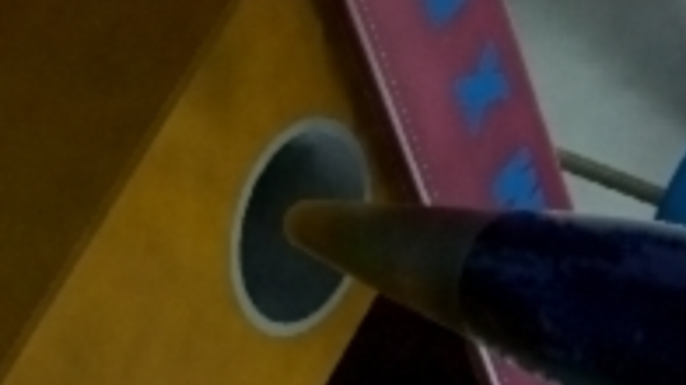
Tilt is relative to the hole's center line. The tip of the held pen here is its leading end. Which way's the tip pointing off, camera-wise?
Away from the camera.
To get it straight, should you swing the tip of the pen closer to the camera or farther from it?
closer
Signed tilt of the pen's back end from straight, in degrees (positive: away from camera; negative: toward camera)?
-9°
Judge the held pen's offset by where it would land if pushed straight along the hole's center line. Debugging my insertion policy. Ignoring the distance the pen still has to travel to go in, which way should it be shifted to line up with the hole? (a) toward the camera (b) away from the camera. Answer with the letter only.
b
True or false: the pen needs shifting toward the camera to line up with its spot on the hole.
False
